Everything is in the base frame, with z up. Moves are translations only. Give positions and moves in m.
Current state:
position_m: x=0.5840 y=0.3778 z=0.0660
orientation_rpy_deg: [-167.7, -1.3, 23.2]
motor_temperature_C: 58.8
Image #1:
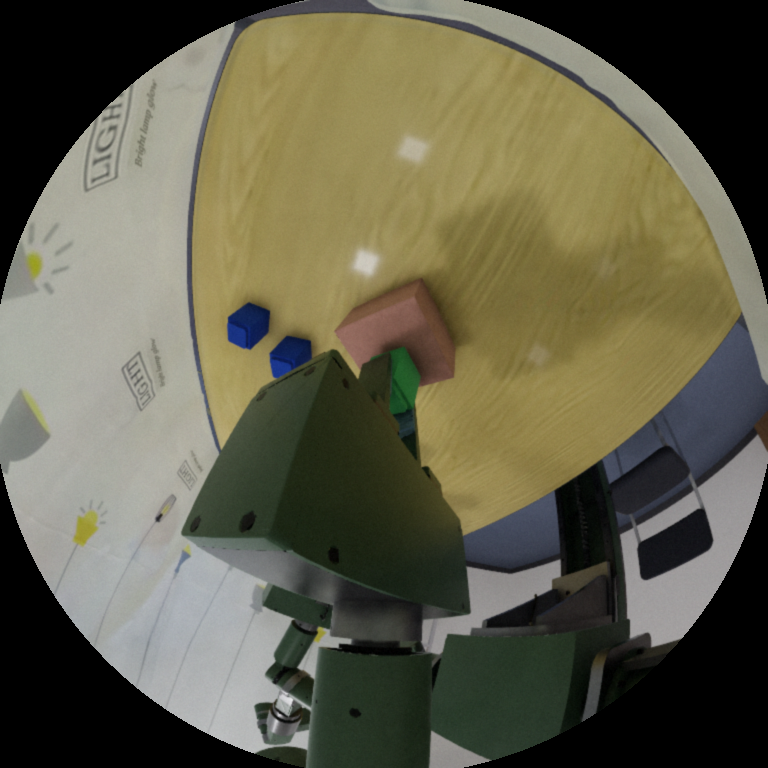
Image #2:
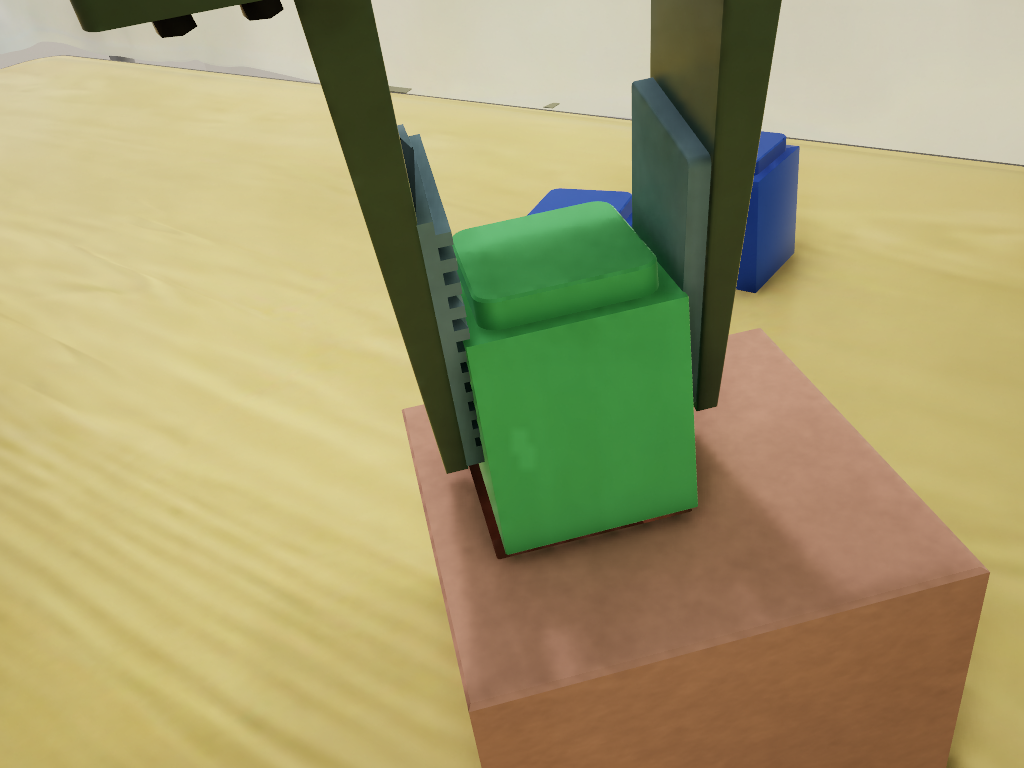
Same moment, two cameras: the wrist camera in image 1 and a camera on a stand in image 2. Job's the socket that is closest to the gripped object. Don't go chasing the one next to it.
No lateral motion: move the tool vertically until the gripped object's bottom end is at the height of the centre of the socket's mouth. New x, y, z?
x=0.5840 y=0.3778 z=0.0652

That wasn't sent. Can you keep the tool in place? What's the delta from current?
x=0.0000 y=0.0000 z=0.0000
